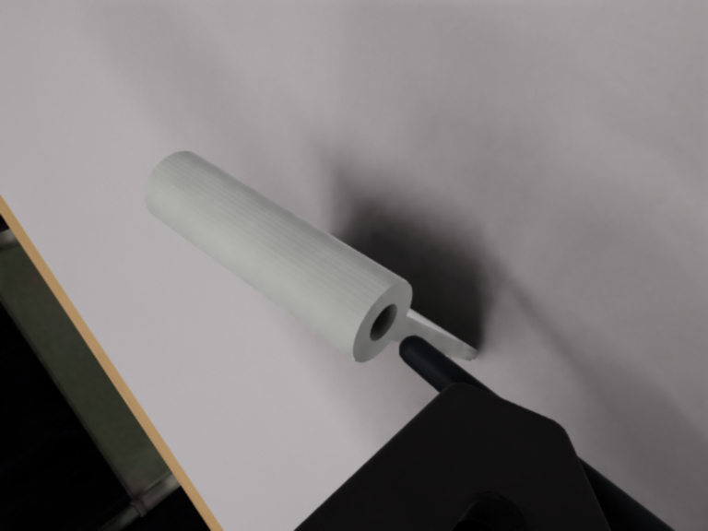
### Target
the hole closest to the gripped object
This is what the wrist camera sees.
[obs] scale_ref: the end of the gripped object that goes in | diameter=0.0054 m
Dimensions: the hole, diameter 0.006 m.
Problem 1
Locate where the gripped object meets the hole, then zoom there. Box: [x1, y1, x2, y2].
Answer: [330, 290, 460, 420]
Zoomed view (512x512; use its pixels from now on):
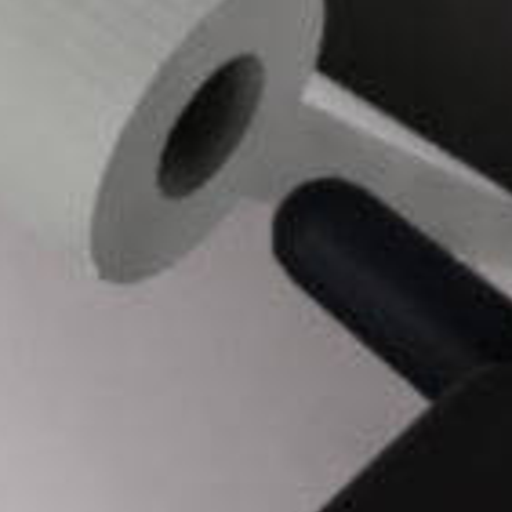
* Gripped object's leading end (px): (287, 201)
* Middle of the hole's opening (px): (211, 127)
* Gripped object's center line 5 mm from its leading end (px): (398, 291)
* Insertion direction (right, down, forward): [-0.75, -0.47, 0.47]
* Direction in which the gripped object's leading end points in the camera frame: [-0.71, -0.56, 0.42]
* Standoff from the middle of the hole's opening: 4 mm
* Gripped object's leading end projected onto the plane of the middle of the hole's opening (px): (198, 141)
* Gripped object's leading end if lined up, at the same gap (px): (301, 186)
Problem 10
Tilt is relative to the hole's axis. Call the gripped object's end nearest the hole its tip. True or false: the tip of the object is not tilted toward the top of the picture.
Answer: False
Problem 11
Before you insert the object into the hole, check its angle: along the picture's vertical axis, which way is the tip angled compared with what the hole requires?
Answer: Up
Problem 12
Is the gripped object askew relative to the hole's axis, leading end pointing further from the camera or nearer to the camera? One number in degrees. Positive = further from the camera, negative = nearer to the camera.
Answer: -3
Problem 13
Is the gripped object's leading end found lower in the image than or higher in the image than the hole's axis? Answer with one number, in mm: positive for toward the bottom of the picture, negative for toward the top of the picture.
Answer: 1
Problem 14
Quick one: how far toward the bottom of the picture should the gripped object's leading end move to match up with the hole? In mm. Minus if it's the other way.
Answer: -1
